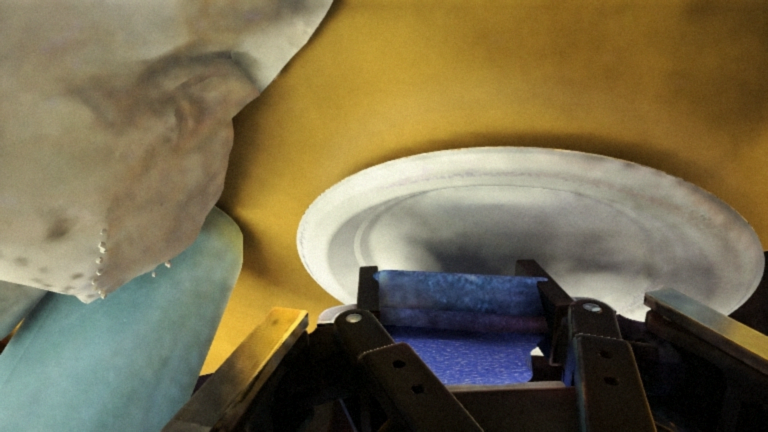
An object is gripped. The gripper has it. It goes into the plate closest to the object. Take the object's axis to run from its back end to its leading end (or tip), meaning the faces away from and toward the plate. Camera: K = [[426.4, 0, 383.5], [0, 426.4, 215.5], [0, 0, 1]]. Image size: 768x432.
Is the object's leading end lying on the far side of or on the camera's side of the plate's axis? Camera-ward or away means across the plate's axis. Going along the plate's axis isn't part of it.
far side
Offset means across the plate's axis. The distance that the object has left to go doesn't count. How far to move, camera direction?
14.7 mm toward the camera.
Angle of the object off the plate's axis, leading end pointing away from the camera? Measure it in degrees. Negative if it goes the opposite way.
-3
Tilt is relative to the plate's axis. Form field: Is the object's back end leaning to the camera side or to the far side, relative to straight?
The back end leans 3° to the far side.
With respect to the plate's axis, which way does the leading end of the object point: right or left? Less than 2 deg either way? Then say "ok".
left
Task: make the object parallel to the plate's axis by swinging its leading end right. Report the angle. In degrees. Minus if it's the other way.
6
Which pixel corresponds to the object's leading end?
x=455, y=317
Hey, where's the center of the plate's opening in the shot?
x=498, y=293
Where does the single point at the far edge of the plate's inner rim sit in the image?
x=489, y=346
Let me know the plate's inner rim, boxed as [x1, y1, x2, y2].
[328, 187, 714, 350]
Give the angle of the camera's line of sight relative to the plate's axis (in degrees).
66 deg
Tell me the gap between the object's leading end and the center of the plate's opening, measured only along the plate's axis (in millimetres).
7.3 mm
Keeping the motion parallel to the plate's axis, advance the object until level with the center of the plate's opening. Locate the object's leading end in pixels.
x=457, y=302
